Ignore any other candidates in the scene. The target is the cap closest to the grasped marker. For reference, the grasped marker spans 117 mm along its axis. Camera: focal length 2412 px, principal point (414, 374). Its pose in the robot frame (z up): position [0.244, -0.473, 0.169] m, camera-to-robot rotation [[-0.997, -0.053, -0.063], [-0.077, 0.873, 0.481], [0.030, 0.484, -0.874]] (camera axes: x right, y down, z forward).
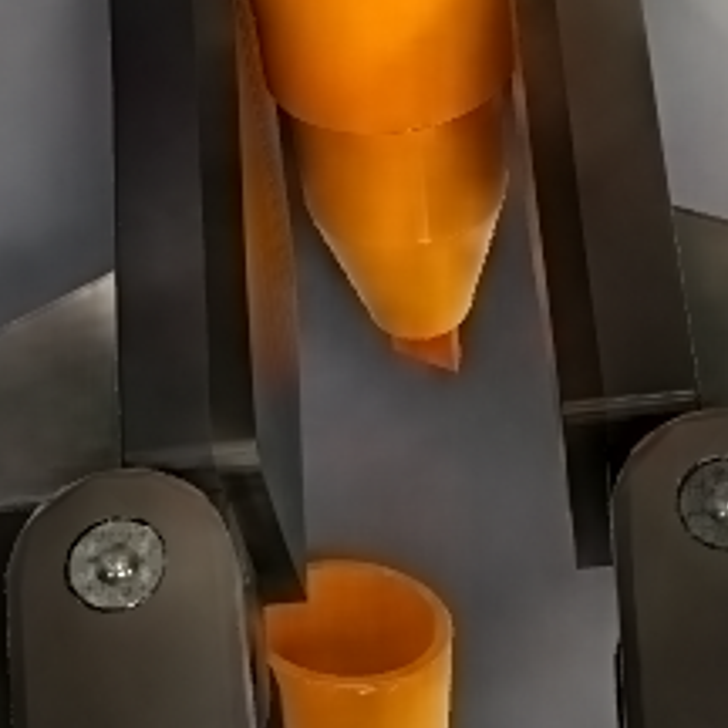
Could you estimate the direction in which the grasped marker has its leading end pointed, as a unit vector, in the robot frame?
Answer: [-0.18, 0.96, -0.20]

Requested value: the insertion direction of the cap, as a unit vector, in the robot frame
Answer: [0.00, 1.00, -0.03]

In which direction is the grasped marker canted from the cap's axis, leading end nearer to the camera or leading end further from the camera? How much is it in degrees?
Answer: Further, 11°

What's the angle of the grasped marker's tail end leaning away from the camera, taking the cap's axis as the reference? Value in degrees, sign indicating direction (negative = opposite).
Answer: -11

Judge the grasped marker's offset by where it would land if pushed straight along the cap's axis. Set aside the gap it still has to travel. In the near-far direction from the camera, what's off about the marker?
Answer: It's too far from the camera.

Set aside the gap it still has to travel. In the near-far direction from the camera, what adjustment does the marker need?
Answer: Move it nearer the camera.

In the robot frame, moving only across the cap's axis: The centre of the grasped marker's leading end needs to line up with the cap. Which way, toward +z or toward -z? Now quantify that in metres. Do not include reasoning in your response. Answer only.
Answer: +z, 0.005 m

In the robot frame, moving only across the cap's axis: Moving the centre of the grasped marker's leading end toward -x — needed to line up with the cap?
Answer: No

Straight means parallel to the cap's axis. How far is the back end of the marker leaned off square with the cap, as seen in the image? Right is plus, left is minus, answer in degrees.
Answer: -9°

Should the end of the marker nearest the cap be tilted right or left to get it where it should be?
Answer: left

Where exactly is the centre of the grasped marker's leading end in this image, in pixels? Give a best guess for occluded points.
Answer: (435, 363)

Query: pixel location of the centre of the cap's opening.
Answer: (345, 620)

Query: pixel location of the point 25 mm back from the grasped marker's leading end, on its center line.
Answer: (401, 75)

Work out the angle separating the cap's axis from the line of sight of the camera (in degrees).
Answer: 54°

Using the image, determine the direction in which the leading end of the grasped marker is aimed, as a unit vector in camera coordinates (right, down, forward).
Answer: [0.10, 0.75, 0.65]

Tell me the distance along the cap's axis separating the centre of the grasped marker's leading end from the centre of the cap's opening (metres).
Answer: 0.020 m

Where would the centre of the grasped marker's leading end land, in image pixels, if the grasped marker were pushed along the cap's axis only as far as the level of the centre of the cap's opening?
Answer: (414, 582)
